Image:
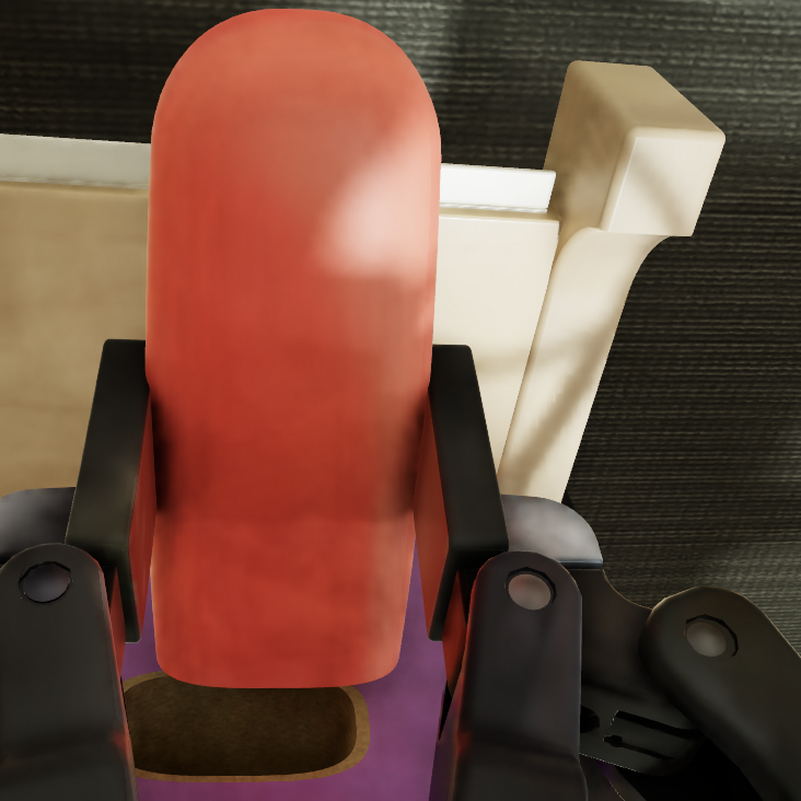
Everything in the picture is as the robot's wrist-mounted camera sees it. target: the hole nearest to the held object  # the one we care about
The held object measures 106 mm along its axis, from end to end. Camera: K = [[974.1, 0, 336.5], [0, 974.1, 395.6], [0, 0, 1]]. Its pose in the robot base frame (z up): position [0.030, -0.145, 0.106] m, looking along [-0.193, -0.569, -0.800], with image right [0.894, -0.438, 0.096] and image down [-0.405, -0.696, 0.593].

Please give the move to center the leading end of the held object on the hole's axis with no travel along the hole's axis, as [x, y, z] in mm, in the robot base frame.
[-6.3, 3.7, 4.7]
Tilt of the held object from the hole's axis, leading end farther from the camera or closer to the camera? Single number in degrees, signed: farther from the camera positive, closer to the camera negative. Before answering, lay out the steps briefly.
If it were straight, the held object would be seen about 40° from end-on
It's seen about 39° from end-on
Its rear end leans 40 - 39 = 1° closer to the camera, so its leading end points farther from the camera
So: 1
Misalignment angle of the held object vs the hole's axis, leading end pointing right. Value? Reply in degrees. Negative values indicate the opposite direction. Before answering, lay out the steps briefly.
Leading end at x=278, y=642
50 mm back along its center line: x=286, y=418
If it were straight, that would be at x=294, y=415
The difference has a component of 7.6 px left
At about 6.94 px/mm, that's 7.6 / 6.94 = 1.1 mm
Its rear end leans asin(1.1 / 50) = 1° that way, so its leading end points right
So: 1
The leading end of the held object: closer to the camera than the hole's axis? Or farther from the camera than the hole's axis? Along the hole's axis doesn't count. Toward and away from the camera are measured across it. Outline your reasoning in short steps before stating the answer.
Leading end at x=278, y=642, hole at x=235, y=722
Gap along the axis ≈ 15.8 mm
Pushed straight in, it lands at x=275, y=698
Its miss has a component of 24.6 px farther from the camera
Scale that way ≈ 4.68 px/mm
Offset = 24.6 / 4.68 = 5.3 mm
So: farther
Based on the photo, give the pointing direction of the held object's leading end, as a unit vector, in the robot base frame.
[-0.49, -0.87, -0.01]
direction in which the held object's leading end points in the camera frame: [-0.06, 0.80, 0.60]
